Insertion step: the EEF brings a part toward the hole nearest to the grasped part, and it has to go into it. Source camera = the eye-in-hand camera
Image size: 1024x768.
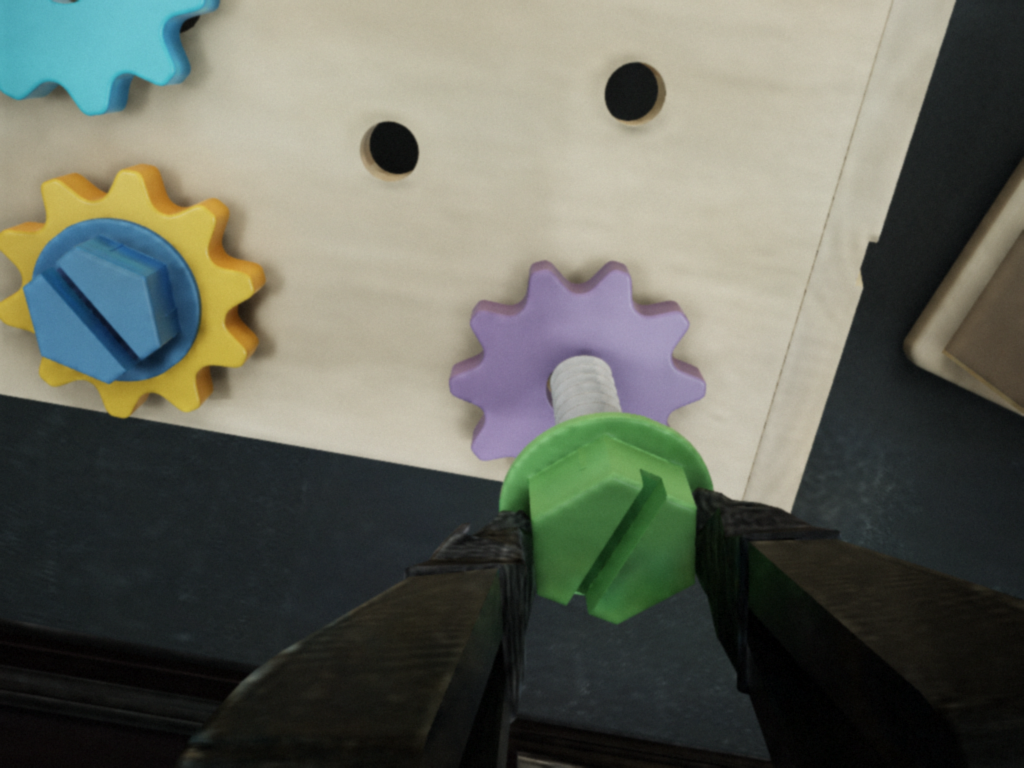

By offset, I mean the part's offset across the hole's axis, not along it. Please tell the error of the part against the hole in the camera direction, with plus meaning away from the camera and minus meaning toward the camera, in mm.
-4.2 mm
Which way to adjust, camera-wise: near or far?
Far.
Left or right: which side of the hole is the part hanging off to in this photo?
right
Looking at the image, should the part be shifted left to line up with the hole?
Yes
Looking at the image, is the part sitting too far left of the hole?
No
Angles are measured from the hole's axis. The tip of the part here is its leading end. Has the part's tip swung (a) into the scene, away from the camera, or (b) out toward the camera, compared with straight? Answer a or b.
b
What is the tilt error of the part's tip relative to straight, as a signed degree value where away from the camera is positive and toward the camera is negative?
-7°
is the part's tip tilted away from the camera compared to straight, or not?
no
